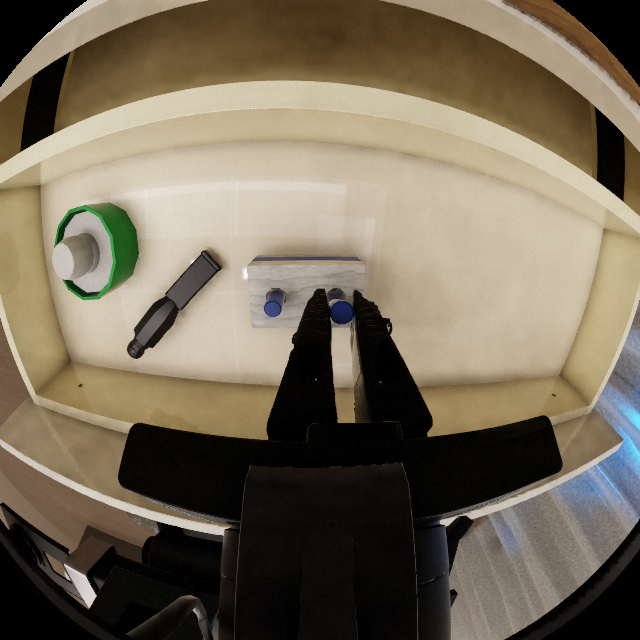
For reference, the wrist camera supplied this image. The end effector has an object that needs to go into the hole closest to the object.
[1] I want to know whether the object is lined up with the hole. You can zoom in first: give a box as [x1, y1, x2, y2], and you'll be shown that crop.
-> [290, 260, 390, 360]
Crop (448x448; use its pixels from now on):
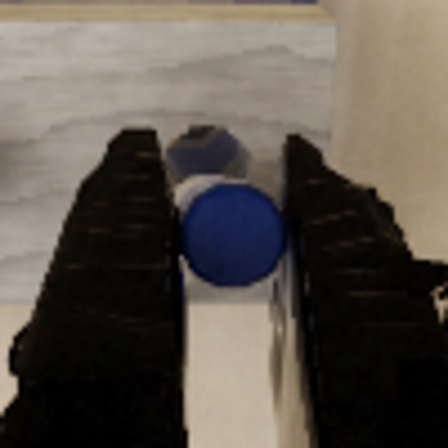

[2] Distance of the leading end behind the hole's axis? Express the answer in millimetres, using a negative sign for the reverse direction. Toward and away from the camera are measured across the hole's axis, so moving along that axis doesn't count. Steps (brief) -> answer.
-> Leading end at [204, 213], hole at [206, 168]
Gap along the axis ≈ 6.7 mm
Pushed straight in, it lands at [199, 193]
Its miss has a component of 21.8 px away from the viewer
Scale that way ≈ 7.82 px/mm
Offset = 21.8 / 7.82 = 2.8 mm
So: 2.8

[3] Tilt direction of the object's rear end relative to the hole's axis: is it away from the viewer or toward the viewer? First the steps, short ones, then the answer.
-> If it were straight, the object would be seen about 22° from end-on
It's seen about 4° from end-on
Its rear end leans 22 - 4 = 18° toward the viewer, so its leading end points away from the viewer
So: toward

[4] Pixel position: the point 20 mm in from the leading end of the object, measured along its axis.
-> [215, 221]

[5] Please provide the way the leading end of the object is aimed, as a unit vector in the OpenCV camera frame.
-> [0.00, -0.09, 1.00]

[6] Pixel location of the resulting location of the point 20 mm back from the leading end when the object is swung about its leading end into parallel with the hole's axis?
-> [223, 285]
